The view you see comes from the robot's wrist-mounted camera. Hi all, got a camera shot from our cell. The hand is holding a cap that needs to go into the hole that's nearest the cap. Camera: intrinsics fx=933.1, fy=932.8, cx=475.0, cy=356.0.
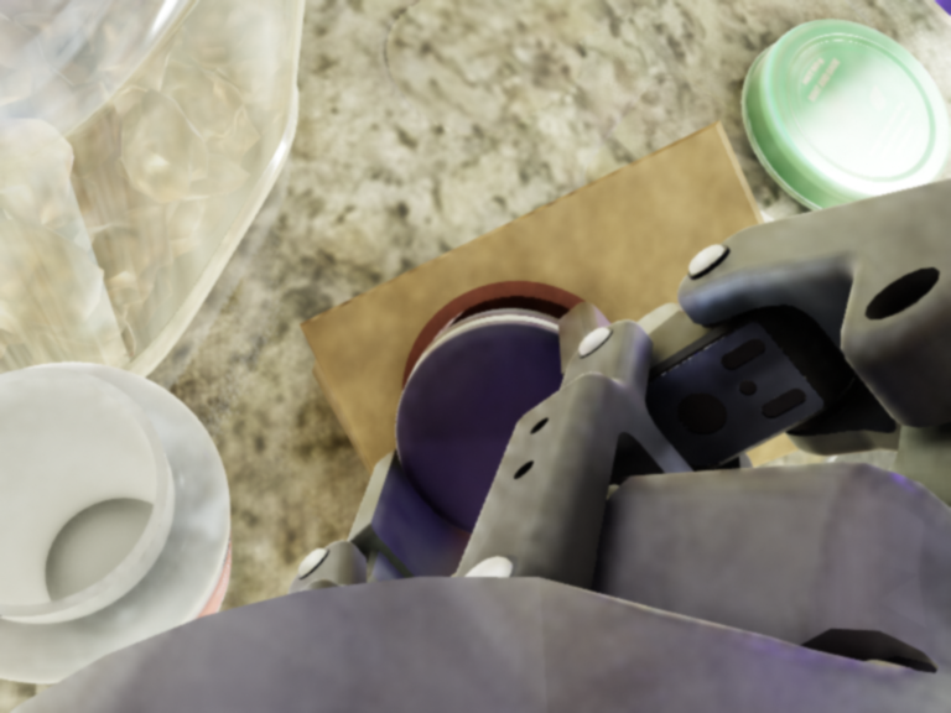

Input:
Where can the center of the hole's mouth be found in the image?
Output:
(519, 402)
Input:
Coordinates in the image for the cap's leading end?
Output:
(511, 412)
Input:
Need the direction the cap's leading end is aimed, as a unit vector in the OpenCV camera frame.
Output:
[0.06, -0.26, 0.96]
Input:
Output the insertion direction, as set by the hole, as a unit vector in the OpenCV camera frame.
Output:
[0.20, -0.18, 0.96]
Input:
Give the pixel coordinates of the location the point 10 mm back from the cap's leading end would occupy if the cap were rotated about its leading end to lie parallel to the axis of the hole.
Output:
(501, 425)
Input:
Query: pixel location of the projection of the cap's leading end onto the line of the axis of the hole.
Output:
(511, 413)
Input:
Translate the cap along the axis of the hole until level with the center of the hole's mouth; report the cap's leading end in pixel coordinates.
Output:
(518, 400)
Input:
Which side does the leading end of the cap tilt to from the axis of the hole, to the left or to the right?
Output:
left
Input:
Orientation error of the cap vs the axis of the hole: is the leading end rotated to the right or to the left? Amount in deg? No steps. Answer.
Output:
left, 8°
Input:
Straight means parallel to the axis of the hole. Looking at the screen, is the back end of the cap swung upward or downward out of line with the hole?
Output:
downward
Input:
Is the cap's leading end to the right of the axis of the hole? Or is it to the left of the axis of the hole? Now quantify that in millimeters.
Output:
0.0 mm
